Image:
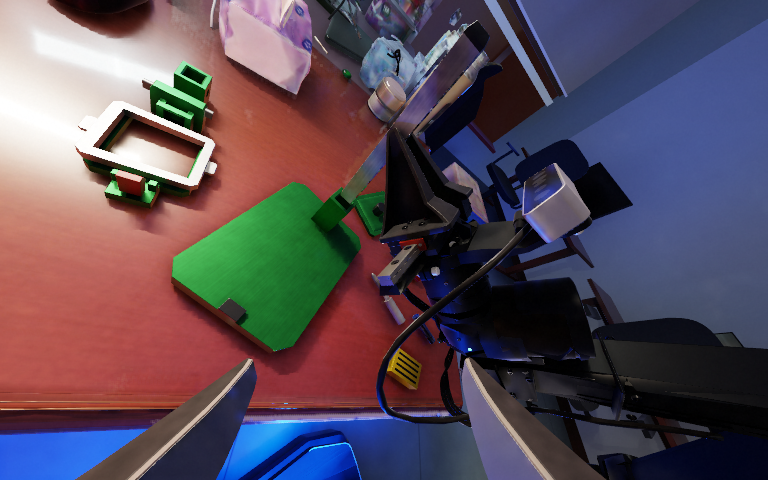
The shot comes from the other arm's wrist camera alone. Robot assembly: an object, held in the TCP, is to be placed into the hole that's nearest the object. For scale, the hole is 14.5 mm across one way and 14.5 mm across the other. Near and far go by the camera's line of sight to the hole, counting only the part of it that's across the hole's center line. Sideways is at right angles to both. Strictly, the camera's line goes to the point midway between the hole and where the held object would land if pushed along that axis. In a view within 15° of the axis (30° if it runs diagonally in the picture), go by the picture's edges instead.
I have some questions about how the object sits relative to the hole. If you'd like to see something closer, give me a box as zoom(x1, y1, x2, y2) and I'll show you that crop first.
zoom(320, 140, 420, 240)
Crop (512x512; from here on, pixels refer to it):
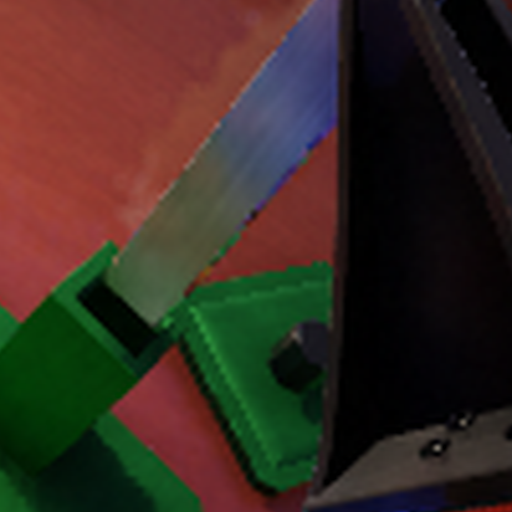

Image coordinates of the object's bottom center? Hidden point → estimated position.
(142,291)

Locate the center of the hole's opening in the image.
(125,308)

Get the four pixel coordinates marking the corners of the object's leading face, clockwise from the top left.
(100,281), (133,254), (181,300), (151,329)

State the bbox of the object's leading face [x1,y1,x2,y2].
[100, 254, 181, 329]

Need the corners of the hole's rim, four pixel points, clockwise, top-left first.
(76,297), (116,262), (170,318), (134,355)

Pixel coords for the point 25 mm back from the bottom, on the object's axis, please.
(208,210)

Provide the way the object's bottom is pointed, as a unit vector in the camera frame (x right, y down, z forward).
[-0.59, 0.47, 0.66]

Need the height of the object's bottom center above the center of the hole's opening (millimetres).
7.0

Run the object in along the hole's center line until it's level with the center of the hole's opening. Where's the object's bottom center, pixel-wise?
(123,309)

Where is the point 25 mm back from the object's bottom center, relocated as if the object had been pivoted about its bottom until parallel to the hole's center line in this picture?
(214,218)

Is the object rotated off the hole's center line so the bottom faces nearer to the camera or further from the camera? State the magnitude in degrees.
0.9° nearer

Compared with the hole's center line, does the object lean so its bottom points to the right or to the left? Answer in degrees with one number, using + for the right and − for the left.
+4.1

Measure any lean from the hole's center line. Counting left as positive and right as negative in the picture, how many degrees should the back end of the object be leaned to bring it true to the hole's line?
-4.1°

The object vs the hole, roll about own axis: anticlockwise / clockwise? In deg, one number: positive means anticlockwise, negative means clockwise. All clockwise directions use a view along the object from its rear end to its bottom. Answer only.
-1.5
